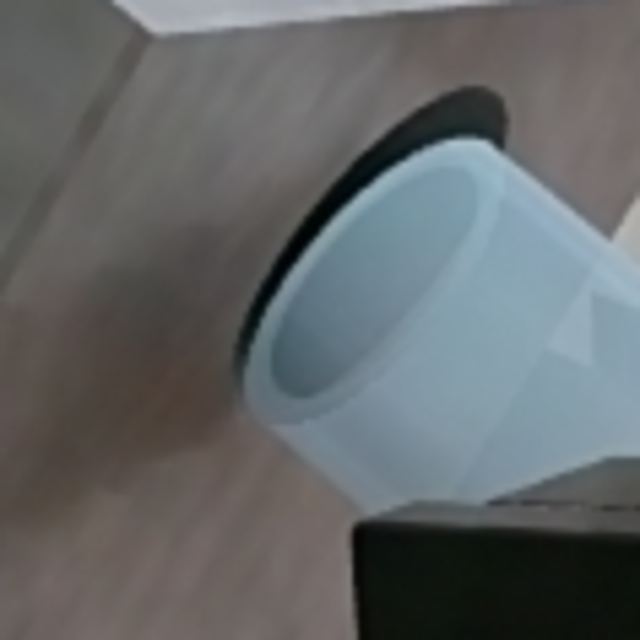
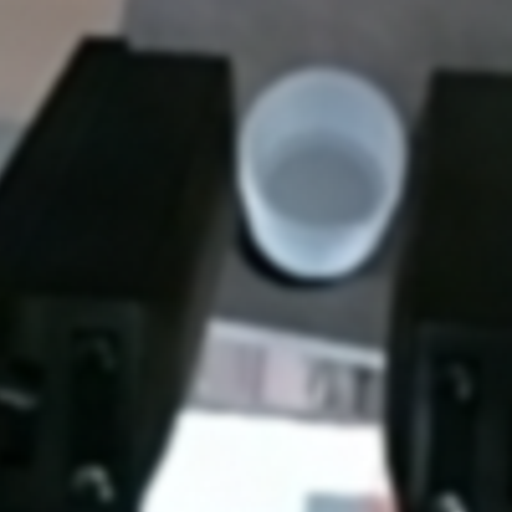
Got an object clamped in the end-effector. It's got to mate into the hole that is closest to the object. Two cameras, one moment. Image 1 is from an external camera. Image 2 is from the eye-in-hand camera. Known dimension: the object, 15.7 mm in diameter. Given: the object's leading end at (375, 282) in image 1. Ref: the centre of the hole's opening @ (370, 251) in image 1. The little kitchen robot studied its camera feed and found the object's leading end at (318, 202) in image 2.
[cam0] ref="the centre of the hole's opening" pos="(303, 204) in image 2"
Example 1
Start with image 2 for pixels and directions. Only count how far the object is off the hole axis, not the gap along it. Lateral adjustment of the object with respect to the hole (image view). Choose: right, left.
Left
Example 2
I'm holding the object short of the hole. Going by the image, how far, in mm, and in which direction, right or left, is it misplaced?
2 mm, right
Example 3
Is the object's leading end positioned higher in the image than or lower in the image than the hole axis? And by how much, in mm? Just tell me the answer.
0 mm
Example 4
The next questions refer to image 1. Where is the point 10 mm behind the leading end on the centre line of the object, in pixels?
(541, 423)
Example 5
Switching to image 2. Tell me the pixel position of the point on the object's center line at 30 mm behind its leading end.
(322, 153)
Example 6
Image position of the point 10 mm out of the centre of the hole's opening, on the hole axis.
(296, 189)
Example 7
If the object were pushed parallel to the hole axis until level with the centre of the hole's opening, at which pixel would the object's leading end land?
(319, 204)
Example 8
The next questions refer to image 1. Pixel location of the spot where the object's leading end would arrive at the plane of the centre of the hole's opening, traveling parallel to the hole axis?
(347, 260)
